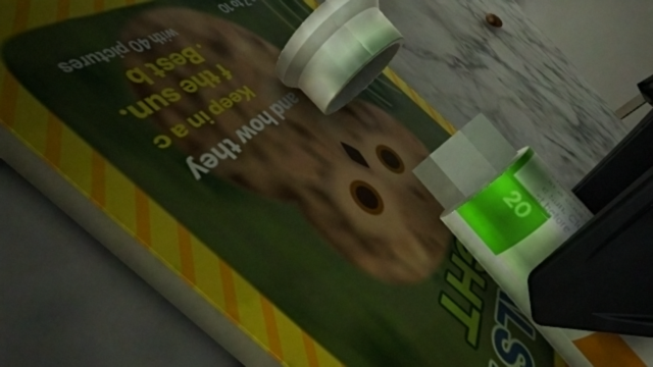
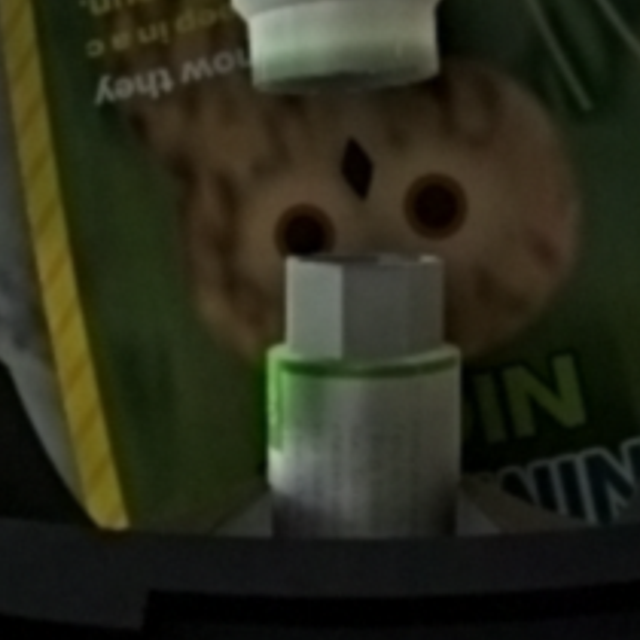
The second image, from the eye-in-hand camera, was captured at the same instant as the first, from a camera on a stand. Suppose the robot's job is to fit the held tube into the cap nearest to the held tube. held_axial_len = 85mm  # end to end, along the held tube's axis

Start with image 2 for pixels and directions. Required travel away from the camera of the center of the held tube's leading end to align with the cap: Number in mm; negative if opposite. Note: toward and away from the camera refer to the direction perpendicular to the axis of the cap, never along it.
4.4

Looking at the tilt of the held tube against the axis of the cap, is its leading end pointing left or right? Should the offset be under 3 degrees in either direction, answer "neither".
right

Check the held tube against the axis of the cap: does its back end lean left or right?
left
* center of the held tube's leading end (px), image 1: (446, 142)
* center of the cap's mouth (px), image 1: (364, 78)
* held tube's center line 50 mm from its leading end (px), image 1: (581, 292)
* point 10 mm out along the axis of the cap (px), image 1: (389, 105)
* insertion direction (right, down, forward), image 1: [-0.67, -0.74, 0.05]
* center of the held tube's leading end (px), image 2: (363, 258)
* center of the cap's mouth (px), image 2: (346, 81)
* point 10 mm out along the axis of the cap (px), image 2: (351, 145)
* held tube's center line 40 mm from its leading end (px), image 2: (363, 512)
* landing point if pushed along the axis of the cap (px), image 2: (348, 78)
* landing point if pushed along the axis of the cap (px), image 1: (376, 66)
